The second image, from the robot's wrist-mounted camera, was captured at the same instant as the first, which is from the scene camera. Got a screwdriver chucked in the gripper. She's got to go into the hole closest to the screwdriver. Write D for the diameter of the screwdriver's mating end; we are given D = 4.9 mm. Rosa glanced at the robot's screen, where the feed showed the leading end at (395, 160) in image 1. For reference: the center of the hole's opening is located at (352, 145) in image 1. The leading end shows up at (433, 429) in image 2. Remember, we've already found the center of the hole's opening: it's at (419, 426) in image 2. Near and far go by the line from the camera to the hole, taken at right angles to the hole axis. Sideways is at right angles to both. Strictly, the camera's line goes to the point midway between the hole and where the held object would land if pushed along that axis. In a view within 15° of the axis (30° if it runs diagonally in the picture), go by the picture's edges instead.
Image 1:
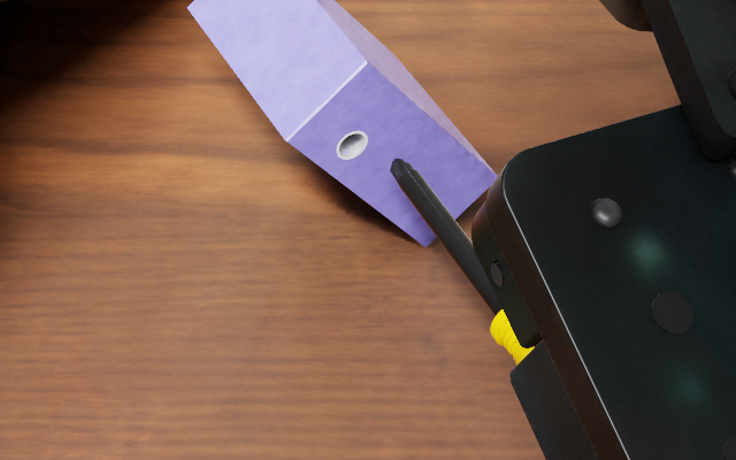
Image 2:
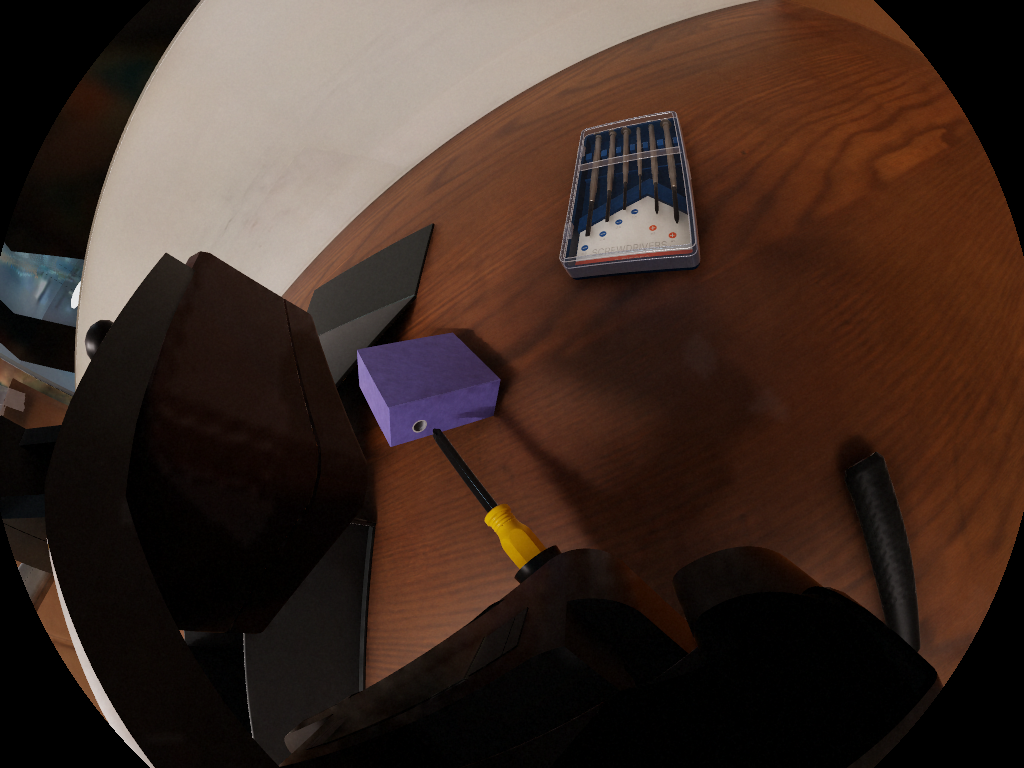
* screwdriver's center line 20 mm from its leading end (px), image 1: (442, 223)
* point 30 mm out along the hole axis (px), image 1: (422, 235)
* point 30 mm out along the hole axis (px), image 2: (451, 473)
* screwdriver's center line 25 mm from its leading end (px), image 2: (463, 470)
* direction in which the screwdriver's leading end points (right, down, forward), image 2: [-0.59, -0.57, 0.58]
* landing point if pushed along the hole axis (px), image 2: (425, 417)
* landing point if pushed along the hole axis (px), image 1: (375, 135)
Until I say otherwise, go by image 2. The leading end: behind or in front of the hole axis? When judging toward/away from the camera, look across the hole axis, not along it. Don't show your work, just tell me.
in front
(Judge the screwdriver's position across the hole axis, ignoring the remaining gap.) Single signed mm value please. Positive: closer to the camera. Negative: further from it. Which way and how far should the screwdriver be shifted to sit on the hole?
-3.0
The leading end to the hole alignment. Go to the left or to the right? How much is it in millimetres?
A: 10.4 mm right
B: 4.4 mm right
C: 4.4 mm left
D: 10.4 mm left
C
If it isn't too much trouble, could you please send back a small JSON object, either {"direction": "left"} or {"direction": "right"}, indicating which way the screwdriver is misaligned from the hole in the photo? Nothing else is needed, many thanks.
{"direction": "right"}
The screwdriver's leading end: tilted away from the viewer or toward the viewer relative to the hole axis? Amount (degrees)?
toward, 2°
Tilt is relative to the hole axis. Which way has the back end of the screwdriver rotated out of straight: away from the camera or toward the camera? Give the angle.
Away from the camera, 2°
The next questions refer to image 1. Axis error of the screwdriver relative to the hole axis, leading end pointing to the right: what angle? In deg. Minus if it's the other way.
1
